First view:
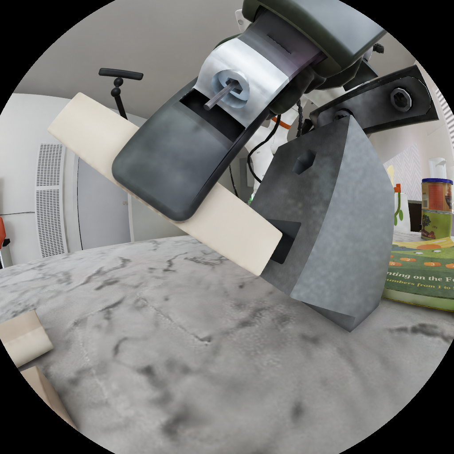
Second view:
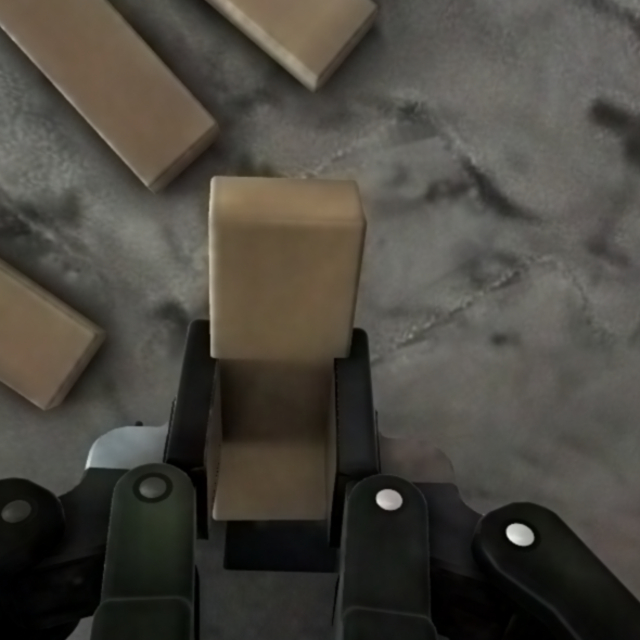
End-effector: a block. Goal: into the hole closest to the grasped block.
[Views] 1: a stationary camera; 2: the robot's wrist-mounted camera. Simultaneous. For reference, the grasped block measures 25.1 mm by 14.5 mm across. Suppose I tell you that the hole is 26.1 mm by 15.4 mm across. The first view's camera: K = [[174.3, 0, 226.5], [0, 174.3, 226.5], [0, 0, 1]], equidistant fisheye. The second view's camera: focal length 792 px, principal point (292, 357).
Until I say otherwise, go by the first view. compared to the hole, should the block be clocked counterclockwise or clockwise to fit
clockwise
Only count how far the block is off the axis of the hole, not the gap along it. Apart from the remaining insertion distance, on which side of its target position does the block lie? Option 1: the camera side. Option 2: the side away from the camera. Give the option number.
1
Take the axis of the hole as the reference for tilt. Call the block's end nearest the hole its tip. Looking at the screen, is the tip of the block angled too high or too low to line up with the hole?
Too low
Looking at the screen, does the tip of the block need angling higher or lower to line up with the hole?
Higher
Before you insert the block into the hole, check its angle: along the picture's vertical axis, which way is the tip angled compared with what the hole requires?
Down
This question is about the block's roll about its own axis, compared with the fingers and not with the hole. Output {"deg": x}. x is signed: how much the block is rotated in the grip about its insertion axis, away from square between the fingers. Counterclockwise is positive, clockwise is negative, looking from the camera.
{"deg": 4}
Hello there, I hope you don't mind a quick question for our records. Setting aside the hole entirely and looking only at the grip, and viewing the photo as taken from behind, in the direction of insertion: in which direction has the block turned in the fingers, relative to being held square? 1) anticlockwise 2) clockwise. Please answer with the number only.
1
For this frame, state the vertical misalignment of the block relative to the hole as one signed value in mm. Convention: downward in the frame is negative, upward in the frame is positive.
-6.9 mm
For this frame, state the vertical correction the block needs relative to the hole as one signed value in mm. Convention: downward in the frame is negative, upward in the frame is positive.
+6.9 mm
